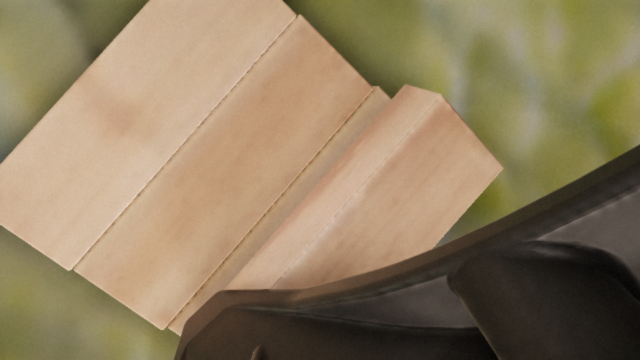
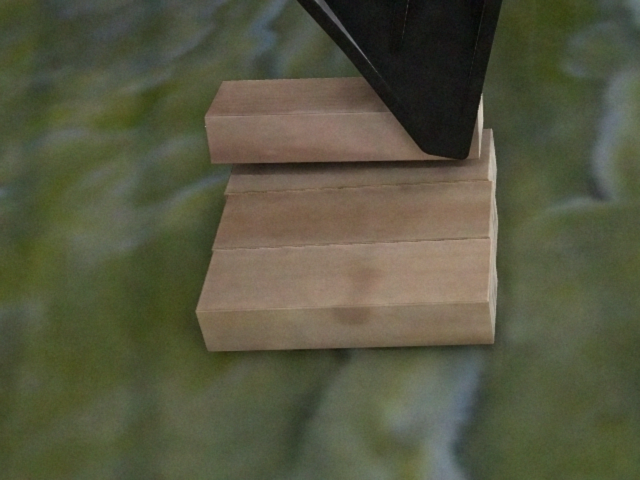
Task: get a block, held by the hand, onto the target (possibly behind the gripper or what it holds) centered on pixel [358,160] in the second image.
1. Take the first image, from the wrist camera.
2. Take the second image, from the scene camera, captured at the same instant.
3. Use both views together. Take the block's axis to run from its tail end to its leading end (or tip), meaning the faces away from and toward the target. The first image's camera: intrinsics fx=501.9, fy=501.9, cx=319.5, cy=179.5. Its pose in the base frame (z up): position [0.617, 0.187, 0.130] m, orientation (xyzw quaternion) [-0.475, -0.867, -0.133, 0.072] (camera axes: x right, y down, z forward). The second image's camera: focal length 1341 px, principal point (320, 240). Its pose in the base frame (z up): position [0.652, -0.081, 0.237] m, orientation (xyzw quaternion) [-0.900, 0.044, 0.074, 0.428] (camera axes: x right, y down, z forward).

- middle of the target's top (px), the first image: (311, 236)
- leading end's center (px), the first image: (329, 239)
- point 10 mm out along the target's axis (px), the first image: (322, 248)
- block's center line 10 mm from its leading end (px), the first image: (345, 258)
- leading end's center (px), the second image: (348, 142)
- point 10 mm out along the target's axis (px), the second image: (353, 131)
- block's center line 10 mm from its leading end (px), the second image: (345, 110)
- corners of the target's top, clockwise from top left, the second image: (238, 142), (493, 127), (490, 180), (222, 194)
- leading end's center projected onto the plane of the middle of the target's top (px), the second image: (351, 156)
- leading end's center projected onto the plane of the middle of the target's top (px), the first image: (323, 233)
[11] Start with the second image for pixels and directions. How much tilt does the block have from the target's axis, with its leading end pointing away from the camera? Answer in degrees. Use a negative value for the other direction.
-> -8.5
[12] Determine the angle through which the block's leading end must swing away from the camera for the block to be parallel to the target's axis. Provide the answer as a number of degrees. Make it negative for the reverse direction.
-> 8.5
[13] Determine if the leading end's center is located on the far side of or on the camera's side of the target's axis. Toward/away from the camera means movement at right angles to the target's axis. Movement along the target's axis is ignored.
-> far side
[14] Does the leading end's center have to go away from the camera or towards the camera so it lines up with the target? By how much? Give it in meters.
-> towards, 0.0024 m
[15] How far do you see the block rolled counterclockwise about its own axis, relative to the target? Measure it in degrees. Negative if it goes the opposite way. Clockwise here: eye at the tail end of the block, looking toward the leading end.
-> 0.8
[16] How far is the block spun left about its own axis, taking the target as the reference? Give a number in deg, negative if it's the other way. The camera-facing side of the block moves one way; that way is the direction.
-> -0.8
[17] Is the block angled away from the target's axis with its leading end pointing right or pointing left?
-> left
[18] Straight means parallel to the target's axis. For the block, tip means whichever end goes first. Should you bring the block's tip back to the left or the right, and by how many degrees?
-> The right, 5.1°
